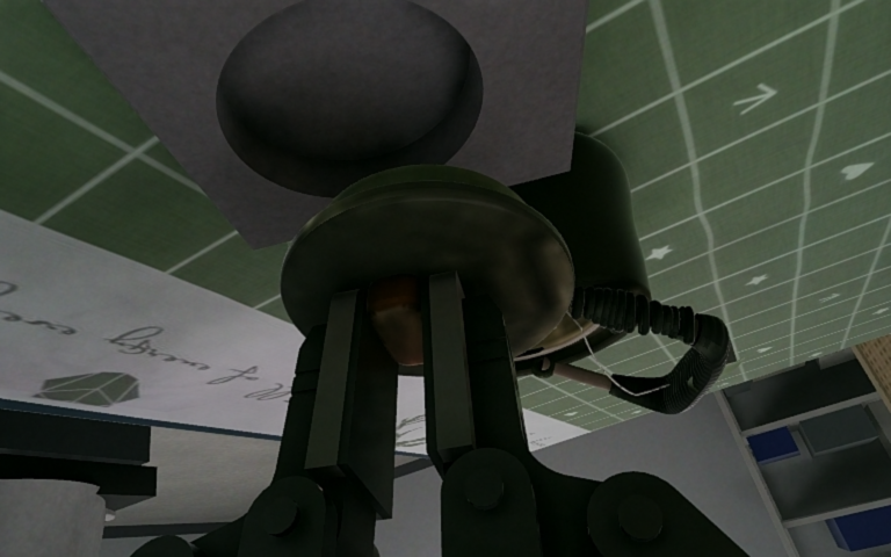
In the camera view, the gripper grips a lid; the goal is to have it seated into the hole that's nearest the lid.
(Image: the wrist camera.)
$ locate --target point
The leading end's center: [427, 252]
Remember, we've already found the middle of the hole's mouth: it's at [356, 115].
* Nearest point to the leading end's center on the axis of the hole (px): [378, 235]
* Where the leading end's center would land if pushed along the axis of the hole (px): [401, 139]
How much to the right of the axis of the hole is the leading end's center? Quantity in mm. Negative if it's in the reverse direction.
9
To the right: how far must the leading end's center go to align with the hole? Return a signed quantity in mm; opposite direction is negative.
-9
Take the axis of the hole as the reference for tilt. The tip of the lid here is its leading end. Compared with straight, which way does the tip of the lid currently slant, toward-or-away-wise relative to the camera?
Away from the camera
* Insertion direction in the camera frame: [-0.21, -0.85, 0.48]
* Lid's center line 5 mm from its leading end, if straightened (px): [432, 272]
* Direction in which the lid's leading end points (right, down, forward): [-0.04, -0.76, 0.65]
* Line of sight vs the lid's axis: 47 deg
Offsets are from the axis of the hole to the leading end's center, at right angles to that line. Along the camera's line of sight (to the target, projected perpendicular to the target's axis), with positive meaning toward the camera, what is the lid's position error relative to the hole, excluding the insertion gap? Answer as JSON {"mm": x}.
{"mm": -10}
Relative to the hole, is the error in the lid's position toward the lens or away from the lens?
Away from the lens
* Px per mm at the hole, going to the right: 4.3
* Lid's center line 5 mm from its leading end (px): [428, 269]
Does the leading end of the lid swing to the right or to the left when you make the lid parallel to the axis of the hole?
Left
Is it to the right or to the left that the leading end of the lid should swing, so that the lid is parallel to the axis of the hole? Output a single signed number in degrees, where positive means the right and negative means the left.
-9
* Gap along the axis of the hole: 34 mm
